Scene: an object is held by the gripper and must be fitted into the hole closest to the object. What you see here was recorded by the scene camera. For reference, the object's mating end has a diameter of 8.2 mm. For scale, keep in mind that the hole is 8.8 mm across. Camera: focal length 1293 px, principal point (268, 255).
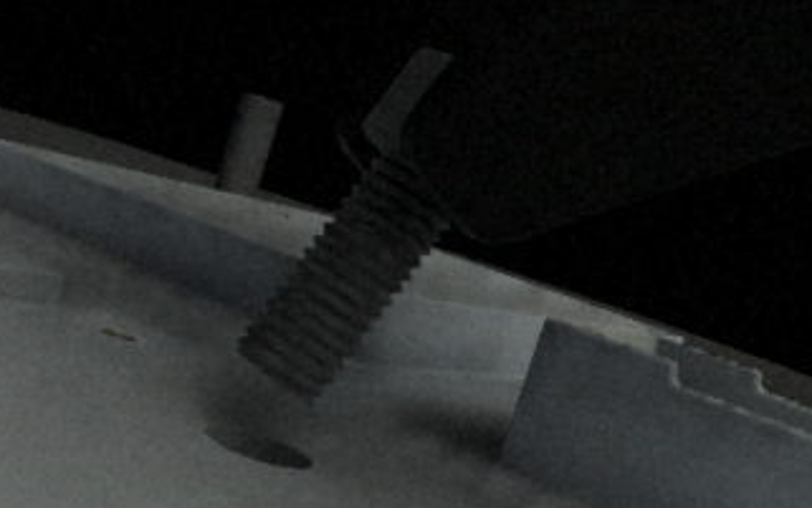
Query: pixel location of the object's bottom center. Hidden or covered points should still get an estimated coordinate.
(273, 376)

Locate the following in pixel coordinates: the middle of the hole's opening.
(258, 445)

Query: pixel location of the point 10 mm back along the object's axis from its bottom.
(349, 275)

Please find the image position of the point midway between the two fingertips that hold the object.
(408, 195)

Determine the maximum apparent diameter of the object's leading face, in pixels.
105

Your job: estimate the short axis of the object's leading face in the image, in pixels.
6

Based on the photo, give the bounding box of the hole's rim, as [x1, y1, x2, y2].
[205, 424, 311, 467]

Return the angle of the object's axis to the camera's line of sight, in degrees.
86

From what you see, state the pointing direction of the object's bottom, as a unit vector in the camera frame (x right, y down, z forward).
[-0.60, 0.80, -0.01]

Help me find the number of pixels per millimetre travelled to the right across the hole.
12.5

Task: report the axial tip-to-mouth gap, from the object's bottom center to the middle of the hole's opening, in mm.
5.7

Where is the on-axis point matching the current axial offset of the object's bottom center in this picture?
(279, 378)

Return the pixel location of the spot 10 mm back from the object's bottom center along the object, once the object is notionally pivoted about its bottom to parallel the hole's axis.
(311, 256)

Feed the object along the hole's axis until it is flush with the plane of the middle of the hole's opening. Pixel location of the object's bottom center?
(251, 443)

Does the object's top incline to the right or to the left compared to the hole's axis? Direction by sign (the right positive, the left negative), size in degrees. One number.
19

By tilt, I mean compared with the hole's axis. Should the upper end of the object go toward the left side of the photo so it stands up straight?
Yes

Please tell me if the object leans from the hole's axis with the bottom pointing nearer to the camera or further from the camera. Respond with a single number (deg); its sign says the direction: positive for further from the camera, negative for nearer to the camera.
-7

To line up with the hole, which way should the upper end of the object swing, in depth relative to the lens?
Toward the lens
